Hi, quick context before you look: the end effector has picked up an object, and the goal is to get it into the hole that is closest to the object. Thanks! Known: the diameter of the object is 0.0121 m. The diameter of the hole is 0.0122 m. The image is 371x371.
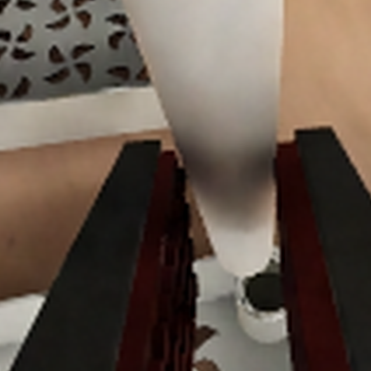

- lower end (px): (243, 246)
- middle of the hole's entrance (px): (267, 285)
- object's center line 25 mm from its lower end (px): (239, 218)
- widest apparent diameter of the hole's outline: 52 px
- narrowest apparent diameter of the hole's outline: 49 px
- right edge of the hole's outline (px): (292, 285)
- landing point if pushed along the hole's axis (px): (246, 288)

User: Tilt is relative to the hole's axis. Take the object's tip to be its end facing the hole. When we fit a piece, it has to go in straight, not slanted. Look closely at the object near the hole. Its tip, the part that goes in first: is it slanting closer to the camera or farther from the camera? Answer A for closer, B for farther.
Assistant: B

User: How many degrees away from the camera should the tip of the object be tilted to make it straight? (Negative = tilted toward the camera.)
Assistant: -8°

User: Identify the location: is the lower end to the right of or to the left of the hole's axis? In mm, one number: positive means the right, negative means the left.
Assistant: -5.3

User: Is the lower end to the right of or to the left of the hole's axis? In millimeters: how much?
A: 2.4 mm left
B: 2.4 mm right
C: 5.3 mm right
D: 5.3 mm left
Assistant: D
